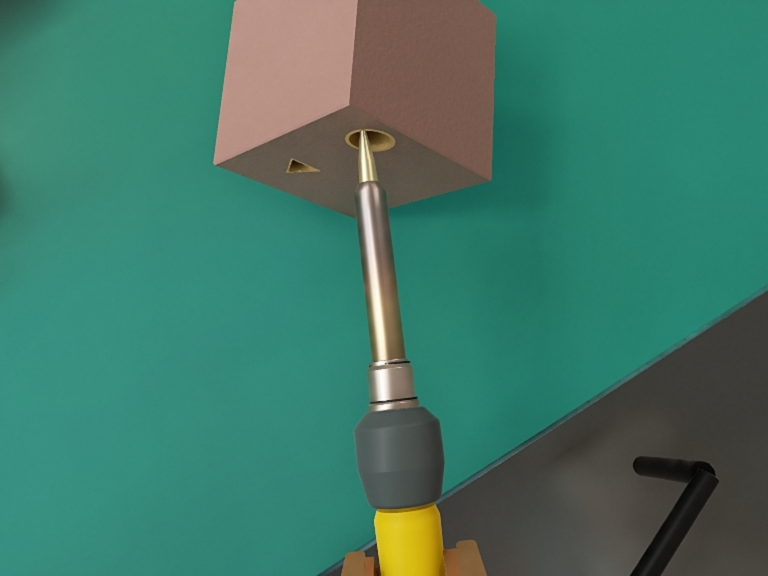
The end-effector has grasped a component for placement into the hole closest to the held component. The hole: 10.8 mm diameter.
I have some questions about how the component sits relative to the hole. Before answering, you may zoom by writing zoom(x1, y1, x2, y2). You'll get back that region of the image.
zoom(280, 70, 460, 250)
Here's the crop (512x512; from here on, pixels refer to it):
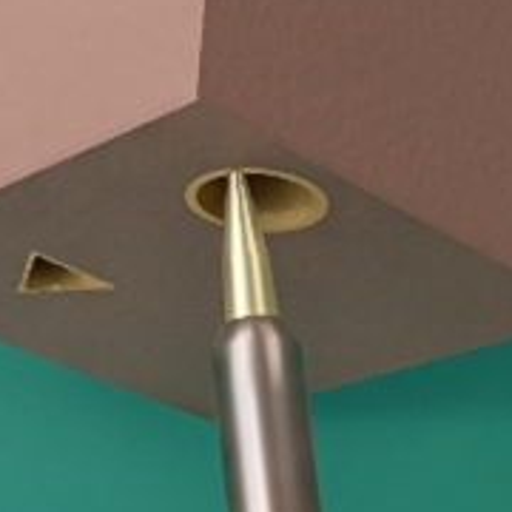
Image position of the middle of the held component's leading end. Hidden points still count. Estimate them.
(235, 169)
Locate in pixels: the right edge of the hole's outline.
(317, 206)
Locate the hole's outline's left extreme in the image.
(195, 196)
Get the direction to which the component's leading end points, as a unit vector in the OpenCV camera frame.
[-0.11, -0.98, 0.15]
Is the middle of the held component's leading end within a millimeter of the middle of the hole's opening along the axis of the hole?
Yes
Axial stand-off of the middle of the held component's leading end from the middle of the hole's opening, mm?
0.7 mm
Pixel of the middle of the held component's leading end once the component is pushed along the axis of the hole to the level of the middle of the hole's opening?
(235, 161)
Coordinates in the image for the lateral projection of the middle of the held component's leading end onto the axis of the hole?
(256, 208)
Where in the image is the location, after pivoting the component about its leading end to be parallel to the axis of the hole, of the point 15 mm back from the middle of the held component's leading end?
(222, 334)
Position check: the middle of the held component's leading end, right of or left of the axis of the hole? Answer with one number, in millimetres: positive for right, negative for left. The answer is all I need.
-2.1
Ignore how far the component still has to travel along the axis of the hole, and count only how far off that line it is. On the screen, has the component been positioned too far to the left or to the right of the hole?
It has been positioned too far to the left.
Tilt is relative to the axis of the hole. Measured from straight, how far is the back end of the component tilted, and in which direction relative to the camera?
3°, away from the camera
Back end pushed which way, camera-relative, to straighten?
Toward the camera.
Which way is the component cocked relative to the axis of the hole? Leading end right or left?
Left
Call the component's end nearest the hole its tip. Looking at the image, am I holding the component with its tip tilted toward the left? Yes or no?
Yes
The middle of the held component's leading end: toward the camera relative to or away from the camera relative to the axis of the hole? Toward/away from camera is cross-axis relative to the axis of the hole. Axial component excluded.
Toward
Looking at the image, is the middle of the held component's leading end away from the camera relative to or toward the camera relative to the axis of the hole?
Toward
